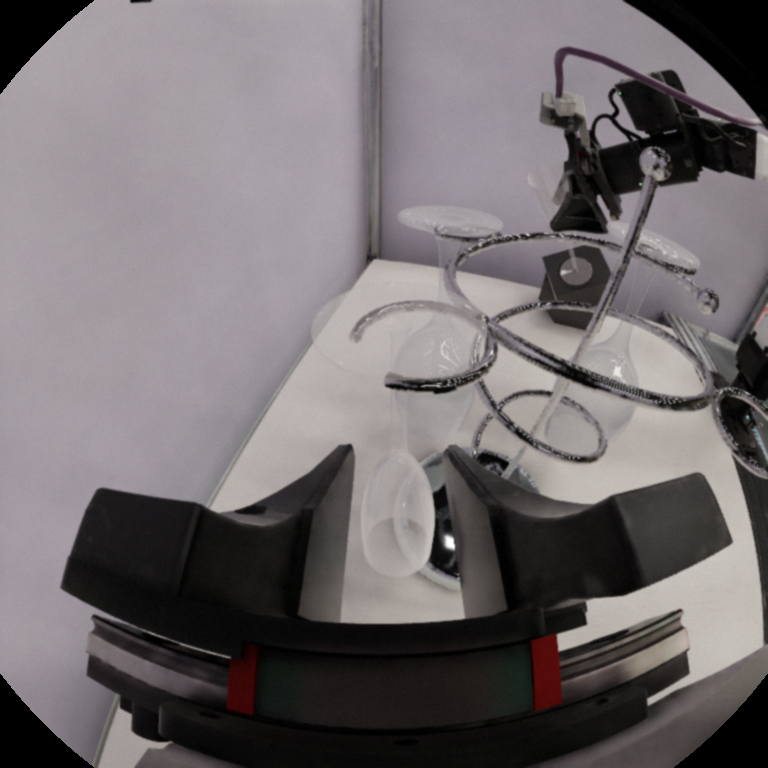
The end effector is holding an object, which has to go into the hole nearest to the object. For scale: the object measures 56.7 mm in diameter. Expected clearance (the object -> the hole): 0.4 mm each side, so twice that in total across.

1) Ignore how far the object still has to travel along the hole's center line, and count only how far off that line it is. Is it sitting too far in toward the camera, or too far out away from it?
Too far in toward the camera
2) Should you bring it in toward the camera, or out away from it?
Out away from it
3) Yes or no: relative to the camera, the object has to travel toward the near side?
No
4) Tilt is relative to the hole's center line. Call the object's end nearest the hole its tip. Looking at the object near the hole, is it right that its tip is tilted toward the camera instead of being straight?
No
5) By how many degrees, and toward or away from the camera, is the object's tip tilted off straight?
2 degrees, away from the camera.
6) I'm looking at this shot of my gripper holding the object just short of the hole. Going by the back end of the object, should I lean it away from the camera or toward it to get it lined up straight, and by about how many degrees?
Away from the camera, 2°
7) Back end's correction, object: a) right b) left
a
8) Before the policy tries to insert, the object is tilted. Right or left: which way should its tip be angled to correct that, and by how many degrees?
Left, 2 degrees
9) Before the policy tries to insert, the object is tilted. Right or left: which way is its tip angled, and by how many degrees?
Right, 2 degrees
